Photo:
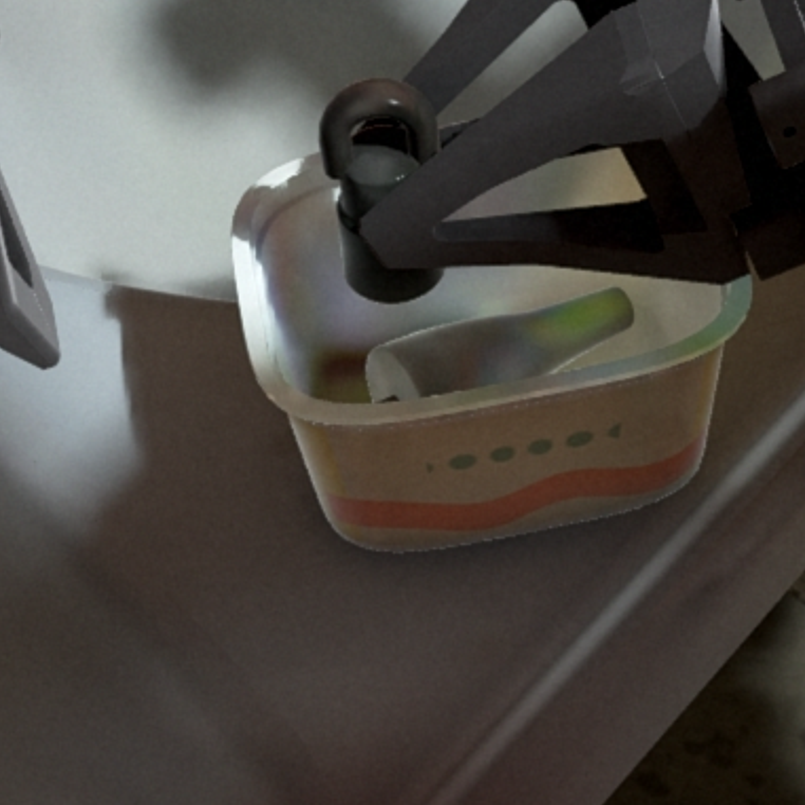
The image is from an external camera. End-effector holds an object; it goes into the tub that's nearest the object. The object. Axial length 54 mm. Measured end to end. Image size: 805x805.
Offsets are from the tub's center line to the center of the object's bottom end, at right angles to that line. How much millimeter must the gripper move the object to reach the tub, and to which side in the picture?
20.8 mm to the right
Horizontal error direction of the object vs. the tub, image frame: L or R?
L
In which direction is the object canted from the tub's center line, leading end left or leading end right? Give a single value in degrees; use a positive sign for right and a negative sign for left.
-1
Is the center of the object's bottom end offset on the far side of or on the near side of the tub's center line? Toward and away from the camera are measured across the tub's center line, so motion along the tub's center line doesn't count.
near side
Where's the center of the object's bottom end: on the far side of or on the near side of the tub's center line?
near side
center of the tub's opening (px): (483, 251)
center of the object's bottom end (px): (395, 269)
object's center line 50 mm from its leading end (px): (373, 98)
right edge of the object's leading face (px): (446, 263)
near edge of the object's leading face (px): (398, 306)
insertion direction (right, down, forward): [0.09, 0.59, 0.81]
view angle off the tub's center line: 46 degrees
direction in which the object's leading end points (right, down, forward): [0.07, 0.58, 0.81]
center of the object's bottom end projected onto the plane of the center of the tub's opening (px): (396, 276)
